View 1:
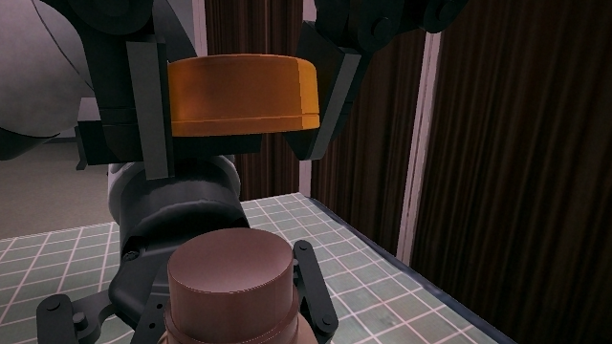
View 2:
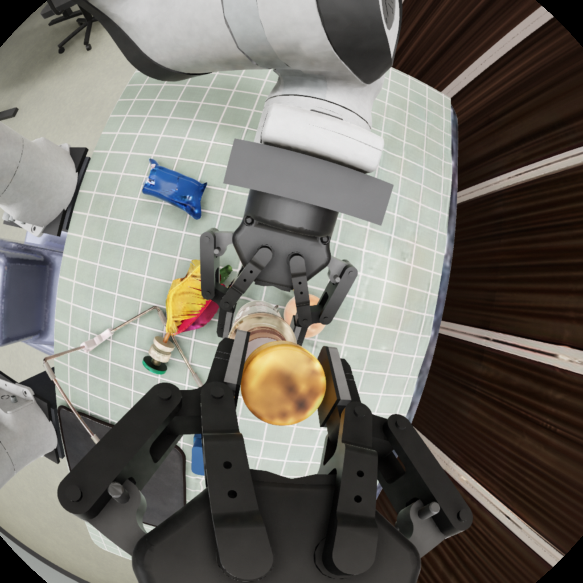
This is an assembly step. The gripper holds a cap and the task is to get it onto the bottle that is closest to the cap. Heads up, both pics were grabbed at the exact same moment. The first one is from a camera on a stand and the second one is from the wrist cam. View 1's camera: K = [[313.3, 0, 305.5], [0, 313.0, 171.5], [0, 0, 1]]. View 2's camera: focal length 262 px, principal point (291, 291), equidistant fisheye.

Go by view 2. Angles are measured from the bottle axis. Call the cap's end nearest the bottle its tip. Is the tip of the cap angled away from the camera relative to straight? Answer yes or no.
yes

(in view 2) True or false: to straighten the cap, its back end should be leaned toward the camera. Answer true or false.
false

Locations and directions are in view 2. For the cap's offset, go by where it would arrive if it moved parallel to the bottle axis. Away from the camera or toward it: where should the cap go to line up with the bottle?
Away from it

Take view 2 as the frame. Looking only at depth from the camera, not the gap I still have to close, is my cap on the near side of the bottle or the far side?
It's on the near side.

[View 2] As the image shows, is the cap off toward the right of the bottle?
Yes

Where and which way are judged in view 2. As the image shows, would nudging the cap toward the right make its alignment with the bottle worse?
Yes

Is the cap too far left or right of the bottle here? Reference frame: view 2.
right

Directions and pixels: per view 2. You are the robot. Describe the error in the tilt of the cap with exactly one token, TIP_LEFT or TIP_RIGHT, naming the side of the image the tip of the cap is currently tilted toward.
TIP_LEFT
